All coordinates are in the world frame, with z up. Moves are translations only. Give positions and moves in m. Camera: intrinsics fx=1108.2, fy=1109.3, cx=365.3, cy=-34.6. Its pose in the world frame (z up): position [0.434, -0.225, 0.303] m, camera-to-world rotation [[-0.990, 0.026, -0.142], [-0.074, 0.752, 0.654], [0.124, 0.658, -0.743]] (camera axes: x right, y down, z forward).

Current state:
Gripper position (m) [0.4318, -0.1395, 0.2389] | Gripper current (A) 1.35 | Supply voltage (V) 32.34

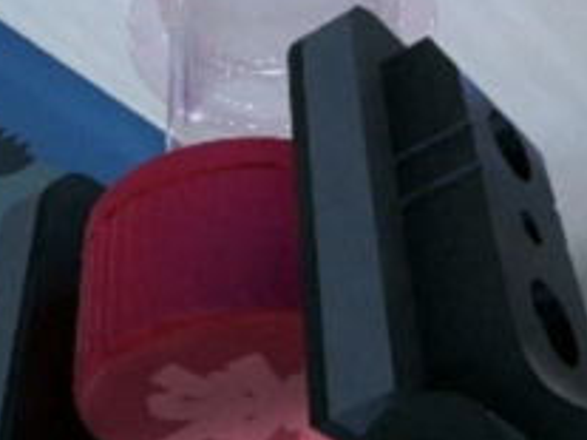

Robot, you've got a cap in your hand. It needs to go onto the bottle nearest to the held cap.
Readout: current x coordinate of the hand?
0.4318

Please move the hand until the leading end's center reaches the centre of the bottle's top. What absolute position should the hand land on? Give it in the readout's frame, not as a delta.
[0.4269, -0.1422, 0.2305]

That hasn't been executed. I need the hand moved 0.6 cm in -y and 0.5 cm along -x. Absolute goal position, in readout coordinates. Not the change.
[0.4268, -0.1455, 0.2389]

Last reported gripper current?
1.35 A
